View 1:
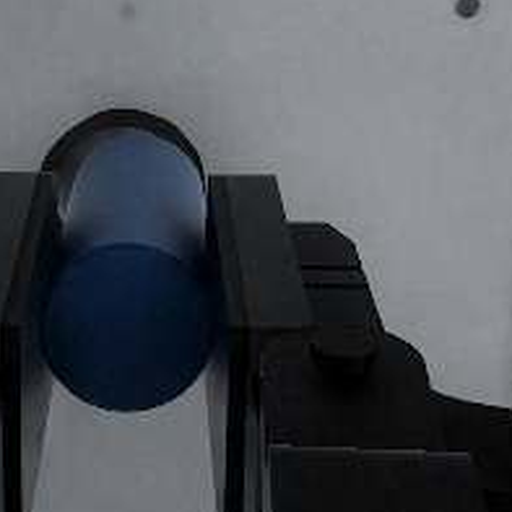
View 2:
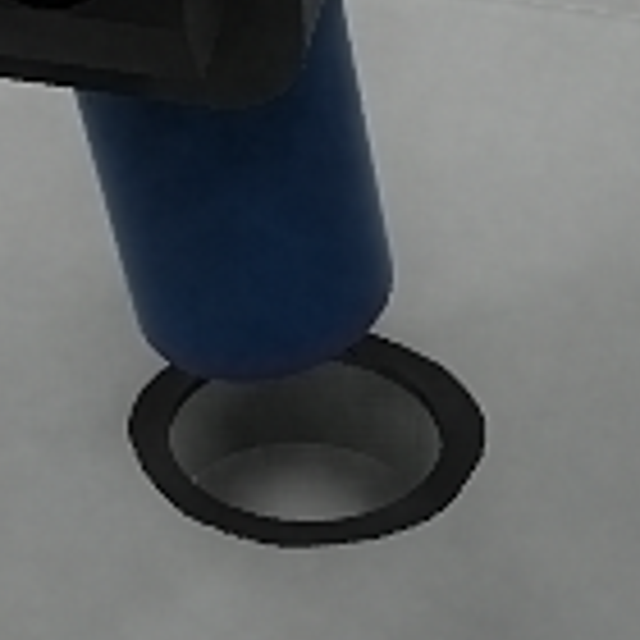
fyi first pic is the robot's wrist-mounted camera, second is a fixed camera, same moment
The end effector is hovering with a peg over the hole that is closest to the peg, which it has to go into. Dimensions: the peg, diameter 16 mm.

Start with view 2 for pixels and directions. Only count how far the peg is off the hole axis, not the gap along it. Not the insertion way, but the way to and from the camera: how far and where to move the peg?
1 mm closer to the camera

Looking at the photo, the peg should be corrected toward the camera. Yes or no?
Yes

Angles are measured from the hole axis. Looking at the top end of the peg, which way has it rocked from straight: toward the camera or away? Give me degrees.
Toward the camera, 8°

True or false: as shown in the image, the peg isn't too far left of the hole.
False

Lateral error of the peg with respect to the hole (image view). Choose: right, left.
Left

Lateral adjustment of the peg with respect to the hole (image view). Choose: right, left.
Right

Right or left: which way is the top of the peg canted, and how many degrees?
Left, 10 degrees

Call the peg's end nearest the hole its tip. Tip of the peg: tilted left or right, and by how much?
Right by 10°

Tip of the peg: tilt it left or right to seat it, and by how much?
Left by 10°
